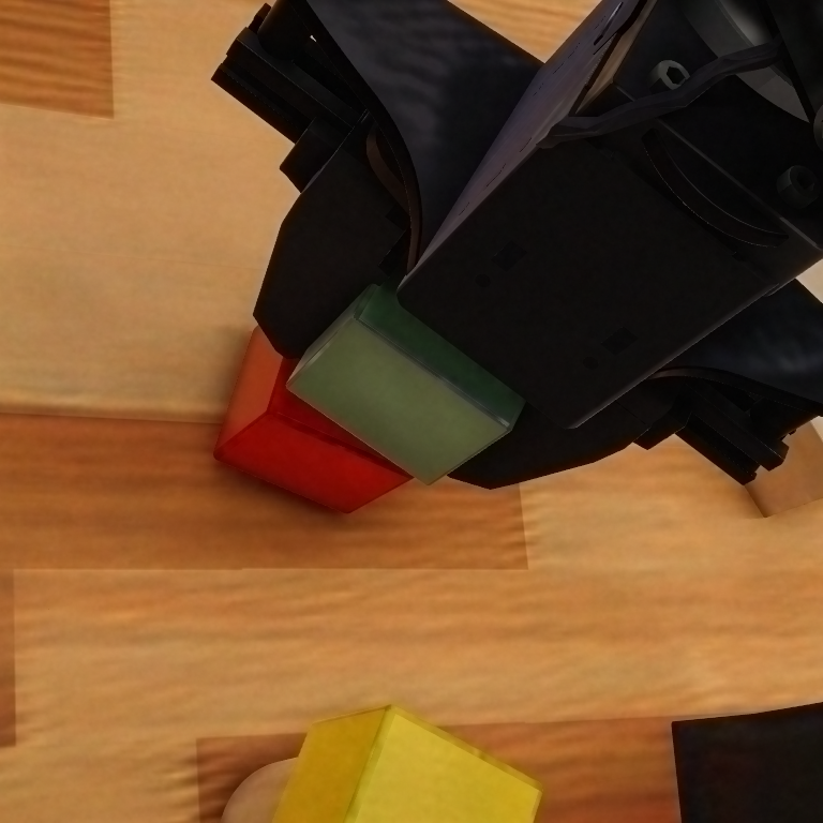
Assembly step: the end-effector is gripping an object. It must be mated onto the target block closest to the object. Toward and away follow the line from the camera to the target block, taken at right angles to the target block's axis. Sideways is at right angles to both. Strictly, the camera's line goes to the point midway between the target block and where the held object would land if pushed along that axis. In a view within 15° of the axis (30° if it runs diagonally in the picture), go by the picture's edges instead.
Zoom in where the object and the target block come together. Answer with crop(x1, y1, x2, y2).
crop(120, 180, 540, 600)
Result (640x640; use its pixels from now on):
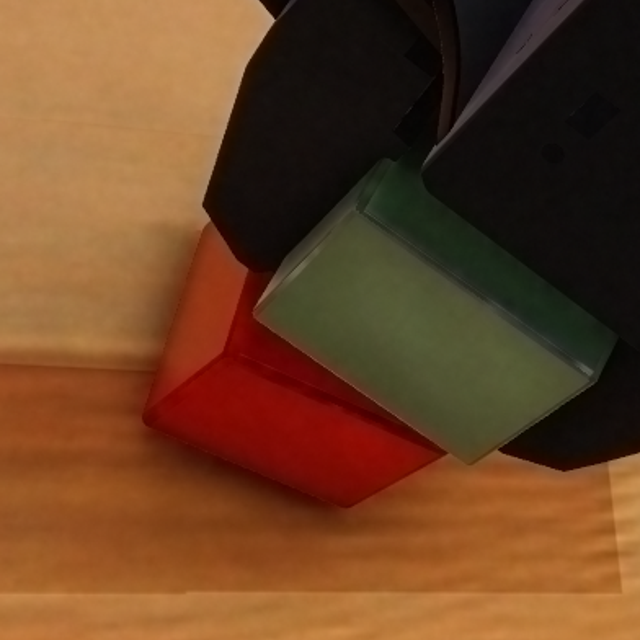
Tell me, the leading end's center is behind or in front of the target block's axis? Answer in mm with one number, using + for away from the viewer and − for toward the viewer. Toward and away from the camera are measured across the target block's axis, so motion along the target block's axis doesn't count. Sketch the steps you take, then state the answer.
Leading end at (417, 292), target block at (372, 297)
Gap along the axis ≈ 19.4 mm
Pushed straight on, it lands at (343, 343)
Its miss has a component of 50.8 px toward the viewer
Scale that way ≈ 7.33 px/mm
Offset = 50.8 / 7.33 = 6.9 mm
=> -6.9
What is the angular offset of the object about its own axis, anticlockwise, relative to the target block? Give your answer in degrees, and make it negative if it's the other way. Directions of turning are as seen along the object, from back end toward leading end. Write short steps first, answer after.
Across its leading end, its midline runs from (308, 215) to (524, 368)
Matched to the target block, that would run from (297, 241) to (533, 342)
So it's rolled about 14° clockwise
=> -14
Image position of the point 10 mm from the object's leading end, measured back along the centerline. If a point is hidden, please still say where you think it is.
(456, 258)
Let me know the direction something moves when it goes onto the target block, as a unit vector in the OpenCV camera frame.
[-0.45, 0.28, 0.85]
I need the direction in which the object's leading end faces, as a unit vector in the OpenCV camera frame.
[-0.43, 0.34, 0.84]
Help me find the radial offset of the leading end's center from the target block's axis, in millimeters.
7.4
